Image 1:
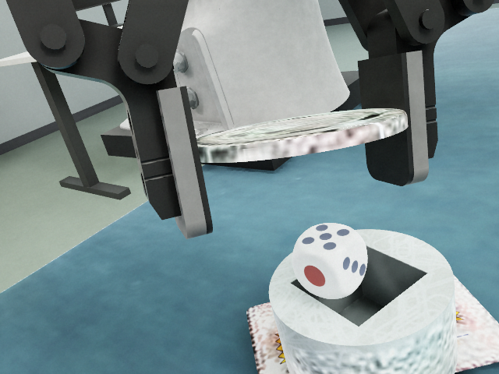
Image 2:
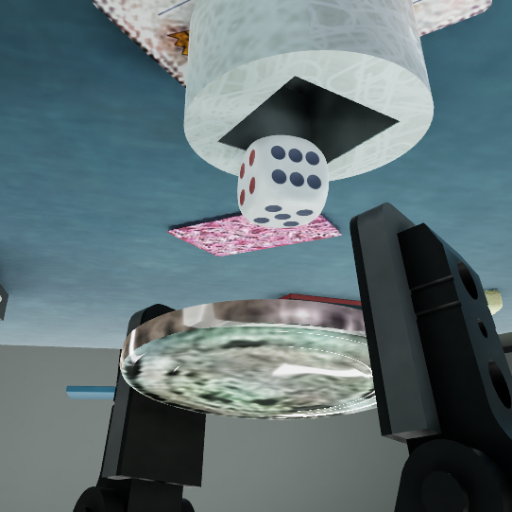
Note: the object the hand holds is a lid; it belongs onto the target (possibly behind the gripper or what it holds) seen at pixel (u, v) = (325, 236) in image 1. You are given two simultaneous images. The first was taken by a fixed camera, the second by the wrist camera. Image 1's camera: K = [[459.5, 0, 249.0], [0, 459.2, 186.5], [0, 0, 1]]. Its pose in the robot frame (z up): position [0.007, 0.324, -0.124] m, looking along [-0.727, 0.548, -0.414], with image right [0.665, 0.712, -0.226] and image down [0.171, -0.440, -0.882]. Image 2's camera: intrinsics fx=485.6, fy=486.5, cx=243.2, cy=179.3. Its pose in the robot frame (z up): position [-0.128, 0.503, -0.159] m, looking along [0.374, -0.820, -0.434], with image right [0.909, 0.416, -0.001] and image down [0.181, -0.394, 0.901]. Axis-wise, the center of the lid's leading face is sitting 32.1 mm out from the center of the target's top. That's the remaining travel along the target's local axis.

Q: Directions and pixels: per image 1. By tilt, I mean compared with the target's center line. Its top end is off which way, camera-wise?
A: Away from the camera.

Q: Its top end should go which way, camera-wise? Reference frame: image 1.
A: Toward the camera.

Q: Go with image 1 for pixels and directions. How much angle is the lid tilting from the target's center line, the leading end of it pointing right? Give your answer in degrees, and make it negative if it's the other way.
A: -3

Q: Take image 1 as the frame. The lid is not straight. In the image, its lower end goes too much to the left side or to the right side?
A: left
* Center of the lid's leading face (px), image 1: (294, 139)
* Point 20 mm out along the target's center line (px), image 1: (314, 177)
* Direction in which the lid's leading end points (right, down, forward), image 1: [0.16, 0.97, 0.21]
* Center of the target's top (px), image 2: (282, 216)
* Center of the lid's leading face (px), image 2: (270, 363)
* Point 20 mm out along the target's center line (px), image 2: (285, 303)
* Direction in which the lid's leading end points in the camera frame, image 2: [0.03, -0.78, 0.63]
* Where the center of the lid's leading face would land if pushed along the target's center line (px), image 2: (267, 216)
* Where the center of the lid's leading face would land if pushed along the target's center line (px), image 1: (314, 235)

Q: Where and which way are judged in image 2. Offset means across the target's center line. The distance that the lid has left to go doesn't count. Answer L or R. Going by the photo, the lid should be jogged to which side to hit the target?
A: R
